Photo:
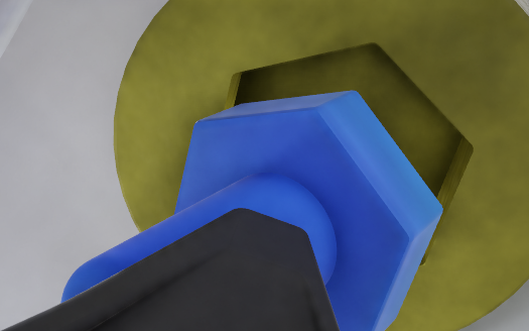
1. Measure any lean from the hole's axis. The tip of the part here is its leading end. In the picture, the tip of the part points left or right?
right
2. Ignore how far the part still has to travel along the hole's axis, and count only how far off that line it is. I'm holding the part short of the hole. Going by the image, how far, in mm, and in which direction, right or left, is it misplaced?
1 mm, left
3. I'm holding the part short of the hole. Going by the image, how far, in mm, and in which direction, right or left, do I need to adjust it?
1 mm, right
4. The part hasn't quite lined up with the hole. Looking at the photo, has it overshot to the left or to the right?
It has overshot to the left.
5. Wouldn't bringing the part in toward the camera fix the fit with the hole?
Yes
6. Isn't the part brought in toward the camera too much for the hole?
No
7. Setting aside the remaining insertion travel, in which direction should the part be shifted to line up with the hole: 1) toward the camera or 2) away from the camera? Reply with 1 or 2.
1
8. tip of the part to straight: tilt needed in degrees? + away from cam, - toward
-3°
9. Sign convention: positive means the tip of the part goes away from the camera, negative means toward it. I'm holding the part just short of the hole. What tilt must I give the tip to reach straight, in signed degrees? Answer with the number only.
-3
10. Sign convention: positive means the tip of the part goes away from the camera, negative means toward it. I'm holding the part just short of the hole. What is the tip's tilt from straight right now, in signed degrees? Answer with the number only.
3
